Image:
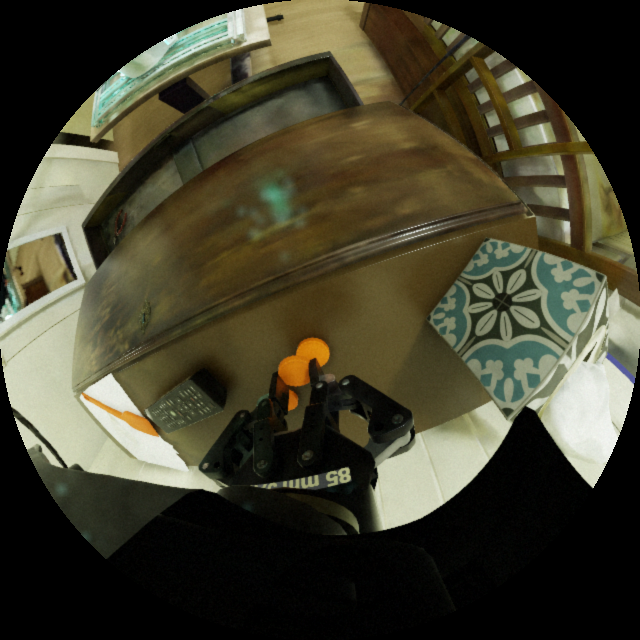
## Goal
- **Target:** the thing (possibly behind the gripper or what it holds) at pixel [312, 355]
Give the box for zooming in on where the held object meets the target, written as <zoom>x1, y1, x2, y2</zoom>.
<zoom>240, 310, 340, 410</zoom>
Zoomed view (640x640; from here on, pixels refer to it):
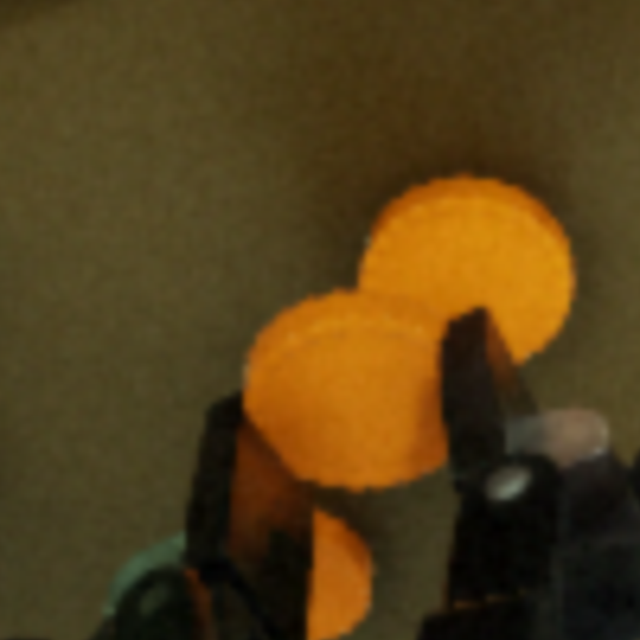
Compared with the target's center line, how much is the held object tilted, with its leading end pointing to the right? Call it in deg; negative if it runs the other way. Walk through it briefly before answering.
Leading end at x=360, y=377
10 mm back along its center line: x=363, y=427
If it were straight, that would be at x=353, y=423
The difference has a component of 10.3 px to the right
At about 7.51 px/mm, that's 10.3 / 7.51 = 1.4 mm
Its tail end leans asin(1.4 / 10) = 8° that way, so its leading end points to the left
Final answer: -8
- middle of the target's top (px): x=465, y=290
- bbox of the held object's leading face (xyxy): [245, 288, 475, 457]
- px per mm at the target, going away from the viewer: 5.5
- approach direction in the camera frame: [0.01, -0.43, 0.91]
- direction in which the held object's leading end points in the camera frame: [-0.12, -0.49, 0.86]
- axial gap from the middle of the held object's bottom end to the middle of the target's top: 21.0 mm
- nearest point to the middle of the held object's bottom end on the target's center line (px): x=460, y=375
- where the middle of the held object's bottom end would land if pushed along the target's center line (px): x=374, y=292
